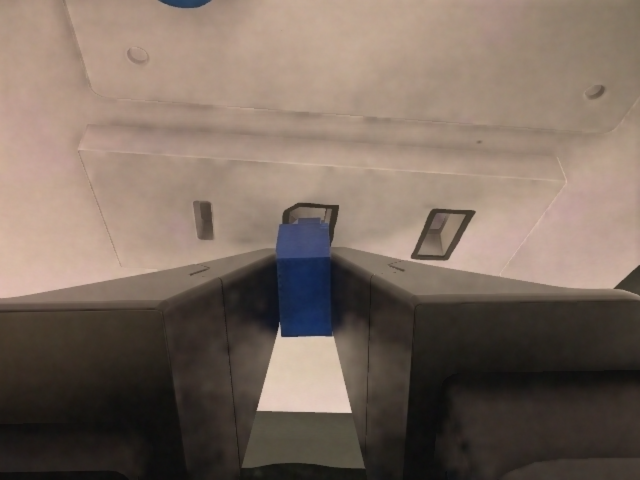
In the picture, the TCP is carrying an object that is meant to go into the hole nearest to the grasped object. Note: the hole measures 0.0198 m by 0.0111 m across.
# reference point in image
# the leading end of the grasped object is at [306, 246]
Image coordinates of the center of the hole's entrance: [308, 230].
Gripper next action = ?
Swing the object's rear end 28° away from the camera, pivoting on its leading end. Twist it 8° clockwise, as seen from its rear end. Move the object 1.7 mm towards the camera. Then push it straight in.
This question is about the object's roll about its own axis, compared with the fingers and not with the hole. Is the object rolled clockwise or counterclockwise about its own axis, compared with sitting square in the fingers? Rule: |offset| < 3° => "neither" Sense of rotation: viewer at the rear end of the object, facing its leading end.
neither
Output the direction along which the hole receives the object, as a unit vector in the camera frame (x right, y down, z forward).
[-0.01, -0.81, 0.58]
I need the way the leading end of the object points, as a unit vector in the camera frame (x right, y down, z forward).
[0.00, -0.44, 0.90]
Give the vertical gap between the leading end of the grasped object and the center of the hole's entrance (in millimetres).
4.1 mm
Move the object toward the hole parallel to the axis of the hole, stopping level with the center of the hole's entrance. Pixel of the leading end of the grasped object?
[306, 233]
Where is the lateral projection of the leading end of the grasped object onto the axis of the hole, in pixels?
[308, 242]
